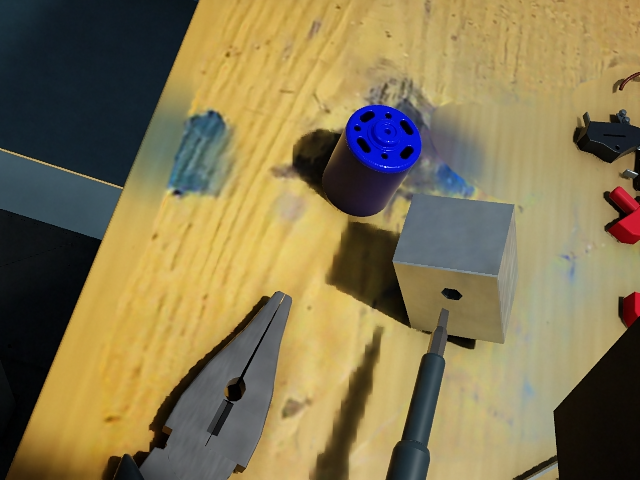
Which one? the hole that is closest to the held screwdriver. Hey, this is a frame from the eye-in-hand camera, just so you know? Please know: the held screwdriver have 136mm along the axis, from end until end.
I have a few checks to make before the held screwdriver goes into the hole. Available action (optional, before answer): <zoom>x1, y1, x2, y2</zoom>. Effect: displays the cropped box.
<zoom>360, 270, 530, 440</zoom>
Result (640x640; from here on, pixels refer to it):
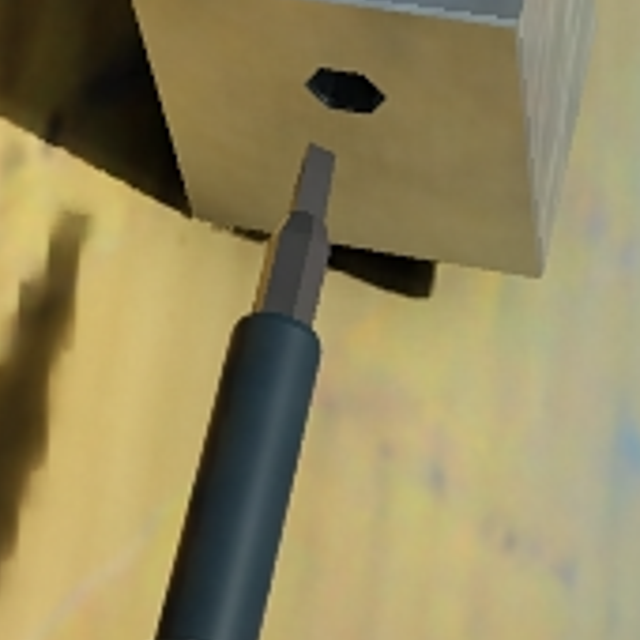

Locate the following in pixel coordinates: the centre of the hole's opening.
[345, 91]

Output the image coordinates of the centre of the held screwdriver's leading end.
[321, 149]

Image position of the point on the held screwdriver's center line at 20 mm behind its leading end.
[272, 360]

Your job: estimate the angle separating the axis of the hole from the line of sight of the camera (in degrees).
60.6

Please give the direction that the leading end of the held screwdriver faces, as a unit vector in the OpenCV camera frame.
[0.29, -0.77, 0.57]

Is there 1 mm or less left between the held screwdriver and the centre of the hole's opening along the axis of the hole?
No

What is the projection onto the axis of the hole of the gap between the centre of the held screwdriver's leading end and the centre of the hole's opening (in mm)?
6.0

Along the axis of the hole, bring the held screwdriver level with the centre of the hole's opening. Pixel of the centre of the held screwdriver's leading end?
[338, 87]

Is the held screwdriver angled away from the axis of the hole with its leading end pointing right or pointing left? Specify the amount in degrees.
1.5 degrees left

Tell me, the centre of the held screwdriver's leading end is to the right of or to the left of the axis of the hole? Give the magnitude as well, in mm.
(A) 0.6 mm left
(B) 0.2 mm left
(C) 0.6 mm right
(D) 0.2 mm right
A

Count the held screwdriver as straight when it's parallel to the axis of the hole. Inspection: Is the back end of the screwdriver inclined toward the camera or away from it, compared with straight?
The back end is inclined 4.5° toward the camera.

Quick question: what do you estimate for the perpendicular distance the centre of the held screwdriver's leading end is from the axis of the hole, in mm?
0.7
